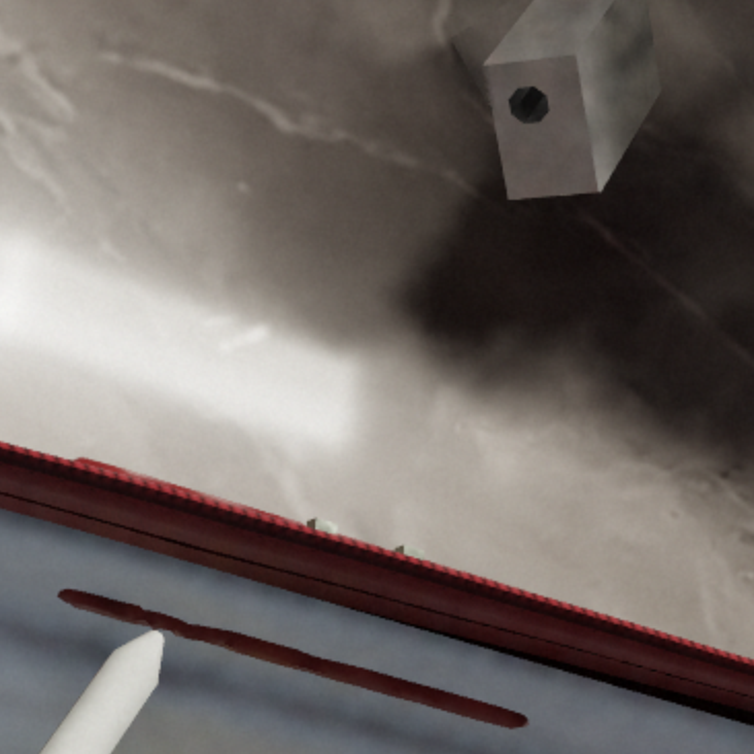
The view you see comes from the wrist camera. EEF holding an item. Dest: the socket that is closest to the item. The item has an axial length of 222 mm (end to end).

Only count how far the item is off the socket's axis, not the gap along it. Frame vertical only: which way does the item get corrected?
Toward the bottom
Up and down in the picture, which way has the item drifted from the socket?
Up
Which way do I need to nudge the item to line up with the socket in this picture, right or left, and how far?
Left, 3.0 mm
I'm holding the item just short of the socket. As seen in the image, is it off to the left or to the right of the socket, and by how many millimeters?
To the right, 3.0 mm
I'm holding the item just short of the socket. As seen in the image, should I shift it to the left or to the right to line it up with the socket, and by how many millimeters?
To the left, 3.0 mm
